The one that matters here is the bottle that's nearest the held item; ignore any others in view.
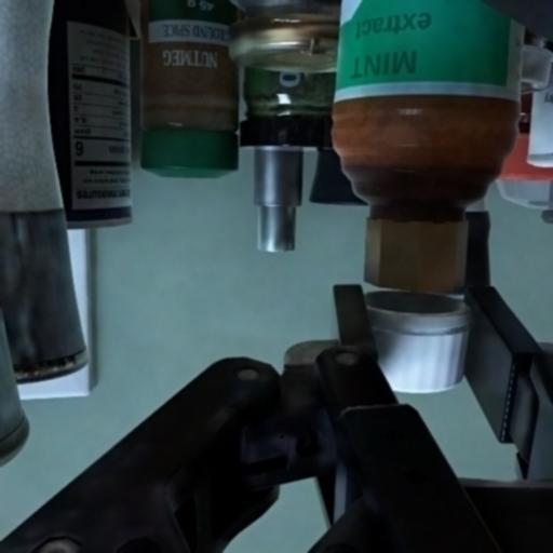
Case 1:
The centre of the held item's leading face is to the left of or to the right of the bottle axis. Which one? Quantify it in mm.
0 mm

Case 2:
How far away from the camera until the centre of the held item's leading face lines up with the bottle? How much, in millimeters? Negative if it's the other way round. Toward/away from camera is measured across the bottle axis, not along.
2

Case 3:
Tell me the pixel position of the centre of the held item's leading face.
(411, 301)

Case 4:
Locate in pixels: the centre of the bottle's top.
(413, 283)

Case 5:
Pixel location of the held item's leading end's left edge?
(350, 297)

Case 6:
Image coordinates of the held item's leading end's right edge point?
(473, 305)

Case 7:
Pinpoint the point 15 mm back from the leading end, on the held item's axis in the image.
(407, 359)

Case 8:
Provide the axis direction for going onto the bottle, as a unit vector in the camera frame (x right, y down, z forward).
[0.02, -0.99, -0.15]

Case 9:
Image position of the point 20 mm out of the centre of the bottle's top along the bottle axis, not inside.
(409, 360)

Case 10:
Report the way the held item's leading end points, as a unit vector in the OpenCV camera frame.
[0.02, -0.98, -0.18]

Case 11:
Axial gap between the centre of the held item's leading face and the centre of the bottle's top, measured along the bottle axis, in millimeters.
4 mm

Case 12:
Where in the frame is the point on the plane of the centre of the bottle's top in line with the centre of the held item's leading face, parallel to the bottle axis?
(412, 284)

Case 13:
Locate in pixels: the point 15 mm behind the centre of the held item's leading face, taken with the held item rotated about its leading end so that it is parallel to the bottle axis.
(408, 359)
